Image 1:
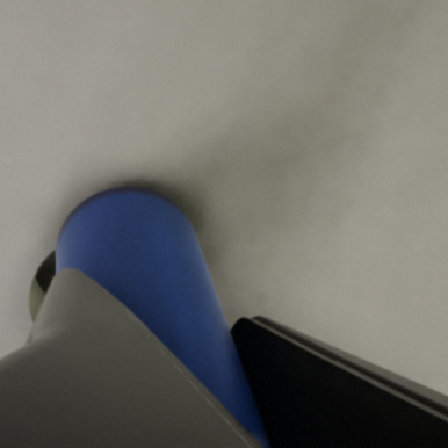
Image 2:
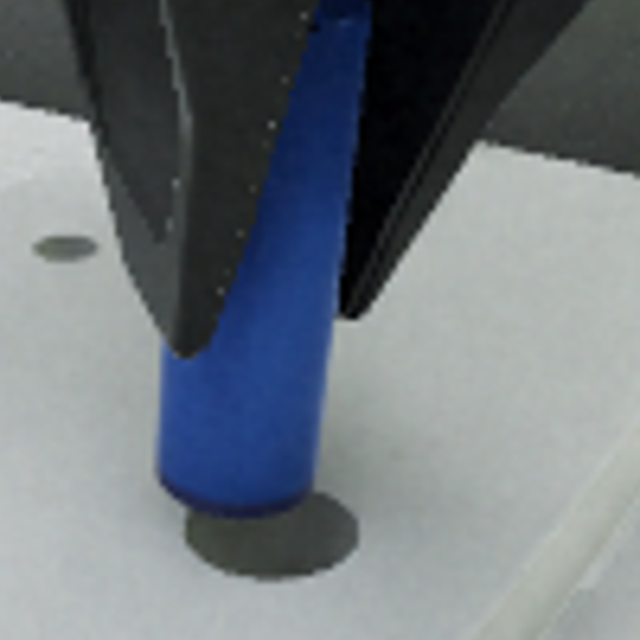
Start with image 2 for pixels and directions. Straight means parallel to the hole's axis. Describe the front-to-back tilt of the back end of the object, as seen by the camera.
Leaning toward the camera
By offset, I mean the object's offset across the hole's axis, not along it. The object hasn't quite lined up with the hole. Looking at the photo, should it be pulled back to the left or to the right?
It should be pulled back to the right.
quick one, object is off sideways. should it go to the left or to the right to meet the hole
to the right
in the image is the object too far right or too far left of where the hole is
too far left
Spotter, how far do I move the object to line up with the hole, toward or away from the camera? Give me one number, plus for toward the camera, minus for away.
+6.6 mm
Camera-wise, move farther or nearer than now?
Nearer
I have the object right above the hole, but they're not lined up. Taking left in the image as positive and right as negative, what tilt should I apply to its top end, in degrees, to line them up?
3.1°
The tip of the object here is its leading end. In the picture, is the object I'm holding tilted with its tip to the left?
Yes
